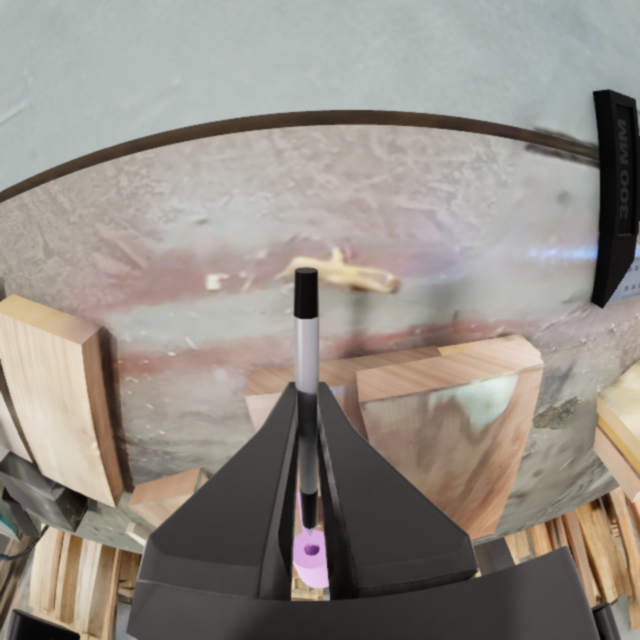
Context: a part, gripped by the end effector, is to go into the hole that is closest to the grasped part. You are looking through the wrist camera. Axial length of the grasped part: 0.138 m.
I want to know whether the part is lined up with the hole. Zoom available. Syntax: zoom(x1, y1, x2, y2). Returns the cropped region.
zoom(270, 470, 370, 570)
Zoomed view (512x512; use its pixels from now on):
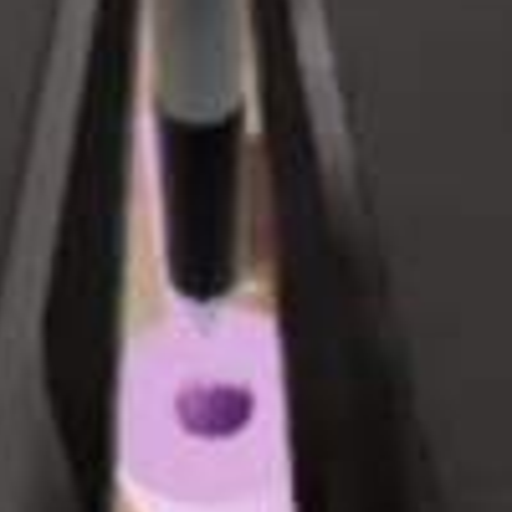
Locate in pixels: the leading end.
(205, 332)
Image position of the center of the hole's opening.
(214, 404)
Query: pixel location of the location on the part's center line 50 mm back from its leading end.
(198, 54)
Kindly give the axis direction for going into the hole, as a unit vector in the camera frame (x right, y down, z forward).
[0.11, 0.90, 0.43]
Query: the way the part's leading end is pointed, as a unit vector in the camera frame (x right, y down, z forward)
[-0.01, 0.91, 0.41]
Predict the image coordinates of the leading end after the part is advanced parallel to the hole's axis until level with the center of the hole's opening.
(228, 403)
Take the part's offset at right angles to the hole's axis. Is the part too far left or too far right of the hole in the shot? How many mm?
Right, 2 mm
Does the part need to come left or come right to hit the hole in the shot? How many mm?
Left, 2 mm
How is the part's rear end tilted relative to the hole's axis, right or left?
Right
